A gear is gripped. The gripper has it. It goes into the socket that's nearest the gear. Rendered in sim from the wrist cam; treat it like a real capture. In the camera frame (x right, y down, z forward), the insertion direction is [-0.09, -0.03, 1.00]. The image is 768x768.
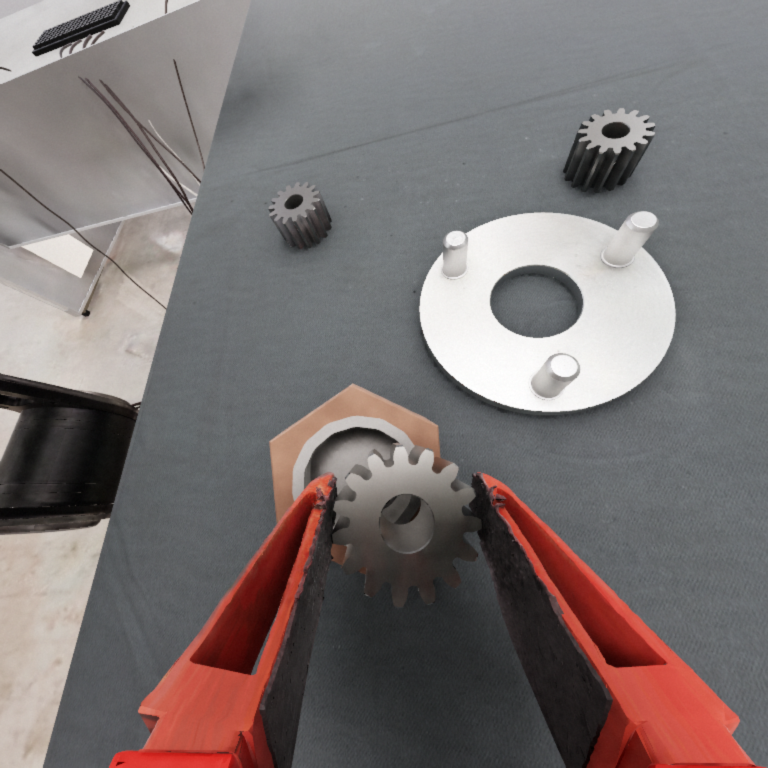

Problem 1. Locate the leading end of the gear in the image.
(400, 502)

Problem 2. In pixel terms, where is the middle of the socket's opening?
(359, 481)

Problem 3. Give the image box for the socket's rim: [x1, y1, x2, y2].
[303, 427, 414, 535]

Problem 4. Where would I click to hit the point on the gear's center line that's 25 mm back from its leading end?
(406, 522)

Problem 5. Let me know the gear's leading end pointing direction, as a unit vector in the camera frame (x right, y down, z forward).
[-0.02, 0.18, 0.98]

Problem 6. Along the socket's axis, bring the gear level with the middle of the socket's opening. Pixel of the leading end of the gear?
(396, 492)

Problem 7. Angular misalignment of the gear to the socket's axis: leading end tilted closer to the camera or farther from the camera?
Farther

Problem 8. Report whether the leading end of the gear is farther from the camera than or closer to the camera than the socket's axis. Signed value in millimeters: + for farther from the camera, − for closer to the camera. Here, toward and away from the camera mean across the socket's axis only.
7.2

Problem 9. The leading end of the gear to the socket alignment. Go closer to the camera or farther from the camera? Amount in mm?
Closer, 7.2 mm
